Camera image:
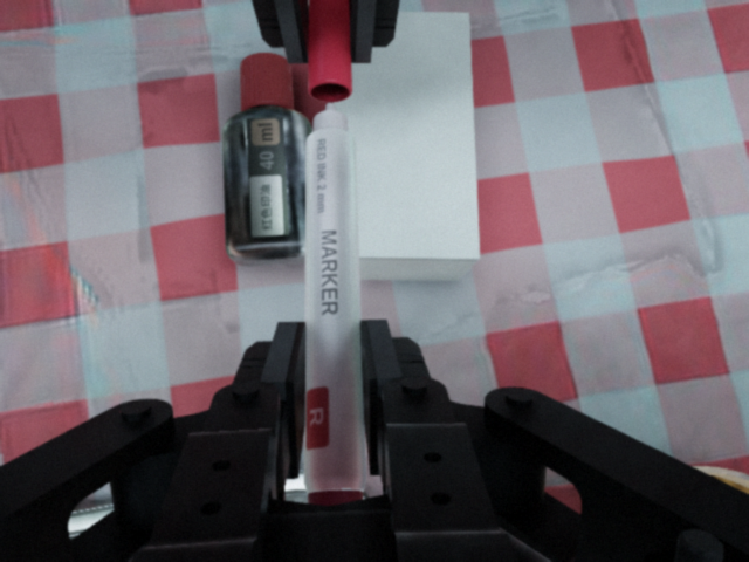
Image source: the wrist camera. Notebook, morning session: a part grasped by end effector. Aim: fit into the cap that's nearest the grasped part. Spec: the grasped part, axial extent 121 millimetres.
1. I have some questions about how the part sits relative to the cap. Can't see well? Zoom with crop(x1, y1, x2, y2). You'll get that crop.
crop(210, 40, 430, 260)
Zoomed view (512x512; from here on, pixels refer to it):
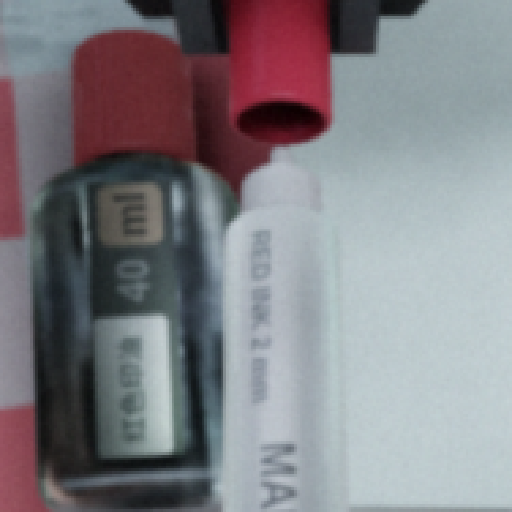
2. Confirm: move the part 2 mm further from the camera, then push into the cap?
Not yet. Tilt the part's back end 14° further from the camera, pivoting on its leading end. Then make that move, and slide it straight in.
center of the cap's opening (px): (281, 123)
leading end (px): (281, 148)
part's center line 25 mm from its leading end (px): (283, 306)
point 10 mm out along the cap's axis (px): (282, 193)
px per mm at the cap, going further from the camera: 3.5
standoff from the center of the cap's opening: 5 mm
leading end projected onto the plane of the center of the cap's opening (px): (280, 116)
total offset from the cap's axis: 2 mm
